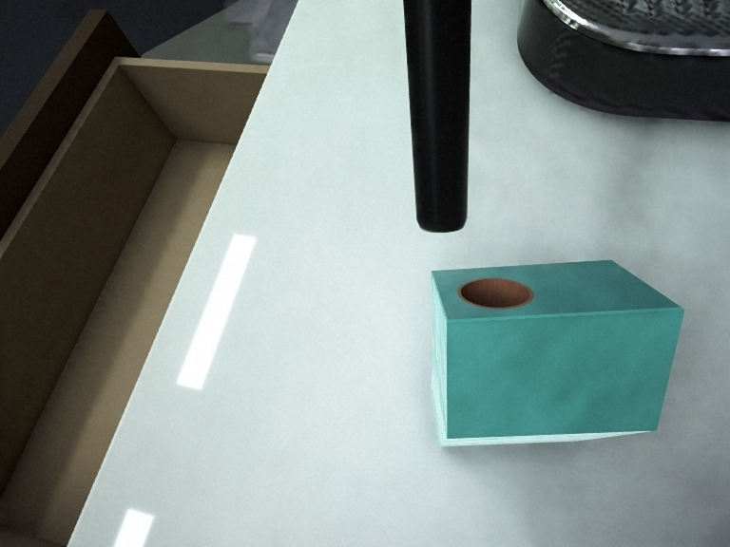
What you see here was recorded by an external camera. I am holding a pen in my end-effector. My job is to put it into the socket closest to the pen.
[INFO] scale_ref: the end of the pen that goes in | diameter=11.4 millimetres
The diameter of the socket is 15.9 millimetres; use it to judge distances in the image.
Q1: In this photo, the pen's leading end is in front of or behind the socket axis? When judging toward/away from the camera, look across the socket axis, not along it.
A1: In front
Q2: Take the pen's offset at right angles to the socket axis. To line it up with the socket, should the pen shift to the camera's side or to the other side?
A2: the other side
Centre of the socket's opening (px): [494, 292]
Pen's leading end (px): [441, 231]
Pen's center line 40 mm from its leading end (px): [437, 25]
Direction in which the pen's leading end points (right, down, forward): [0.09, 0.93, 0.36]
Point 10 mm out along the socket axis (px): [496, 253]
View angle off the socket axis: 65°
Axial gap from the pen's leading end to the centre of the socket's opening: 16.8 mm
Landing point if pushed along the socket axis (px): [442, 299]
